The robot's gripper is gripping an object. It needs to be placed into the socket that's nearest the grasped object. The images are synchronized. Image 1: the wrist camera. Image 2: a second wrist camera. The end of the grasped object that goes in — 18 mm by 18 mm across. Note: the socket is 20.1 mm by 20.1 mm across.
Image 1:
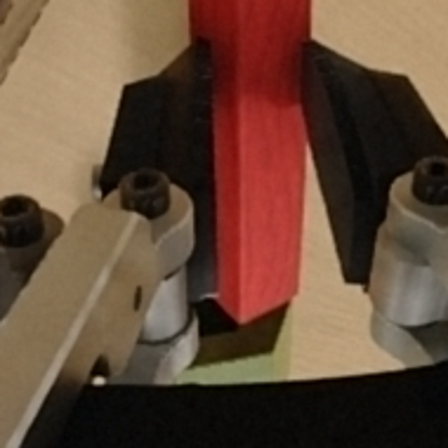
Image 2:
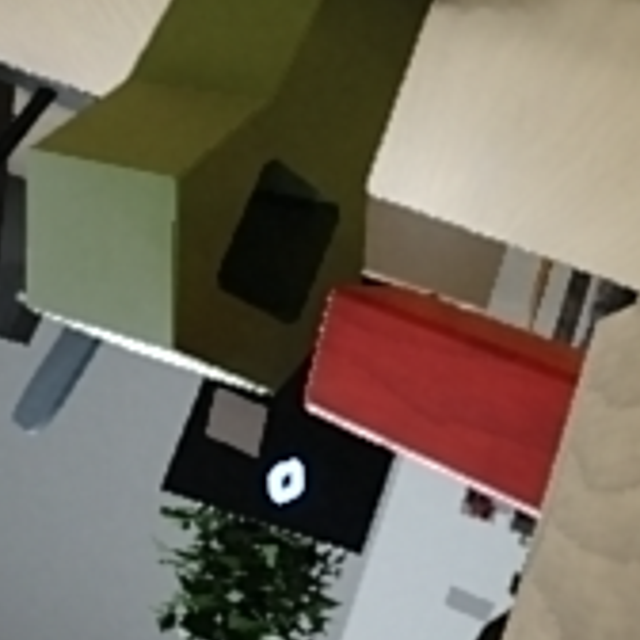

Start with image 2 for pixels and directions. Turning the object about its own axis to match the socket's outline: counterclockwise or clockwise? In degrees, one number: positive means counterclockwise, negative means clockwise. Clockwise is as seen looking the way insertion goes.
-19
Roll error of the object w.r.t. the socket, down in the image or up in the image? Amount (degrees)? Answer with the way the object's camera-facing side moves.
down, 19°
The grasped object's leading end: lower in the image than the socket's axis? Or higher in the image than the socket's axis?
lower
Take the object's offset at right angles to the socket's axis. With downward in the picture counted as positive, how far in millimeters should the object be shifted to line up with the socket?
-11 mm
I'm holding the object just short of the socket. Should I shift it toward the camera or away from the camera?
I should shift it toward the camera.
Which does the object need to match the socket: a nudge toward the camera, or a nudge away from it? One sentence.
It needs a nudge toward the camera.
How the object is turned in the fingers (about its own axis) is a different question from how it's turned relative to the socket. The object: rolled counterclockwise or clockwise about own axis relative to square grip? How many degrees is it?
counterclockwise, 32°
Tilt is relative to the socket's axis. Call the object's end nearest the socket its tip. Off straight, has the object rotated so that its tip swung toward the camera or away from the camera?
Away from the camera
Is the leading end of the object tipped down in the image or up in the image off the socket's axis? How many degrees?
up, 5°
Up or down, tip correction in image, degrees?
Down 5°
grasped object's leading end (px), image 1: (249, 291)
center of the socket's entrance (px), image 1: (206, 310)
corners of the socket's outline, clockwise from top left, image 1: (161, 293), (234, 282), (255, 327), (174, 341)
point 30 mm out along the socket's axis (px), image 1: (201, 213)
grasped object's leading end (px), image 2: (352, 342)
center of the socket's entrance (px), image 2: (282, 244)
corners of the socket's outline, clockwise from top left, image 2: (269, 153), (343, 208), (295, 328), (212, 285)
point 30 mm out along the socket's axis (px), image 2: (452, 282)
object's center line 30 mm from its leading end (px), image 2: (522, 412)
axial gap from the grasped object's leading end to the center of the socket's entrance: 12 mm
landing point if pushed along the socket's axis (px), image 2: (290, 325)
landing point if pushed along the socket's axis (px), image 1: (249, 328)
